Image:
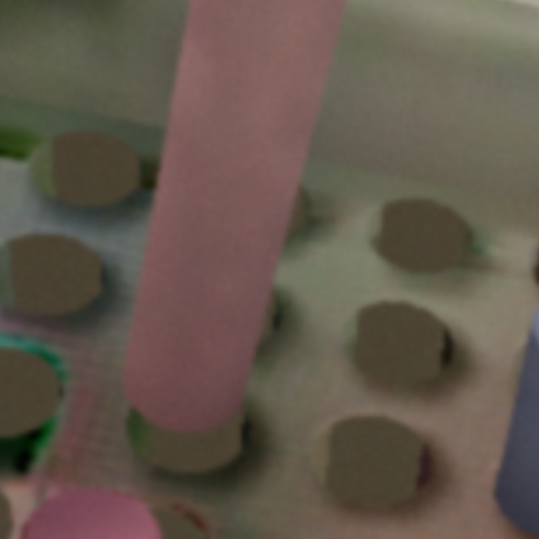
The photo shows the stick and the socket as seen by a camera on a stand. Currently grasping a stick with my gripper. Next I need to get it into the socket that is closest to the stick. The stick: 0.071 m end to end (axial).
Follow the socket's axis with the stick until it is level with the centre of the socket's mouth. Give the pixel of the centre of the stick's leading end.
(183, 424)
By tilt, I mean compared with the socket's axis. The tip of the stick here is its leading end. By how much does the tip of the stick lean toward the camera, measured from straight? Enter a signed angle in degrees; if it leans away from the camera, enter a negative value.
-8°
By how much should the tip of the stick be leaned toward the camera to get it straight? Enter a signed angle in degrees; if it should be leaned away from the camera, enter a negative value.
8°
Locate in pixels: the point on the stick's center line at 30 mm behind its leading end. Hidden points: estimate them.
(244, 110)
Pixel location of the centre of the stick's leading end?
(184, 382)
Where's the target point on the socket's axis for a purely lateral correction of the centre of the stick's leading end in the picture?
(189, 384)
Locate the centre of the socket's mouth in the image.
(188, 426)
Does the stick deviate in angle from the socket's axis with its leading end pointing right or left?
left
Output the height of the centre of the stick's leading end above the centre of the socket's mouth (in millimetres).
5 mm
